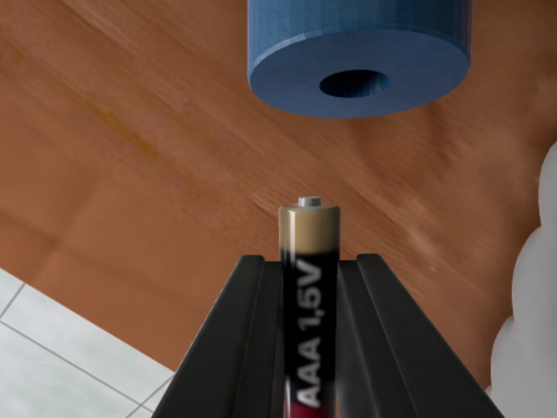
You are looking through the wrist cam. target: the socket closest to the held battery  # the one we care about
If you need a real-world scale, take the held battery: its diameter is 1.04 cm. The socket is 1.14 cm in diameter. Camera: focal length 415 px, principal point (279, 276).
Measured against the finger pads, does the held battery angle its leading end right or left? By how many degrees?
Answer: 0°
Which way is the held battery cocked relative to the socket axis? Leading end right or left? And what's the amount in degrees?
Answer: 0°
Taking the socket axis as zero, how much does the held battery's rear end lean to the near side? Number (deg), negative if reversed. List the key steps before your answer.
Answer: If it were straight, the held battery would be seen about 83° from end-on
It's seen about 96° from end-on
Its rear end leans 96 - 83 = 13° to the far side, so its leading end points to the near side
Answer: -13
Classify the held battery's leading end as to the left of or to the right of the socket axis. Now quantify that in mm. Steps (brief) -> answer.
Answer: Leading end at (309, 197), socket at (354, 84)
Gap along the axis ≈ 18.2 mm
Pushed straight in, it lands at (310, 84)
Its miss has a component of 43.4 px left
Scale that way ≈ 6.2 px/mm
Offset = 43.4 / 6.2 = 7.0 mm
Answer: Left, 7.0 mm
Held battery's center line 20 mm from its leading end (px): (309, 310)
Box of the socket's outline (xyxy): [319, 69, 390, 97]
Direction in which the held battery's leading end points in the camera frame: [-0.02, -0.96, -0.28]
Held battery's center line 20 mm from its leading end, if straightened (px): (308, 317)
